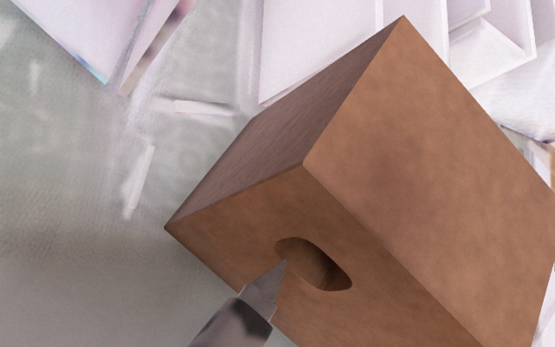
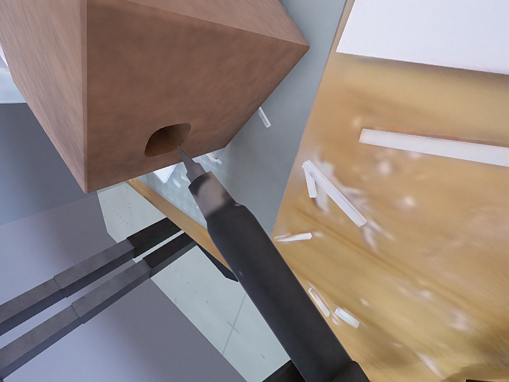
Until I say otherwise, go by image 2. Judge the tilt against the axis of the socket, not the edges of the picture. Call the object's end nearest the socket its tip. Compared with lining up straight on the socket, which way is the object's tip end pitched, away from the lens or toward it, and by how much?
Toward the lens, 2°
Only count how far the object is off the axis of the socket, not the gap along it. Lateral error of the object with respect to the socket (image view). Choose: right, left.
Right
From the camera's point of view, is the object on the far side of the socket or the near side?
The far side
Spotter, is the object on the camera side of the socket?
No
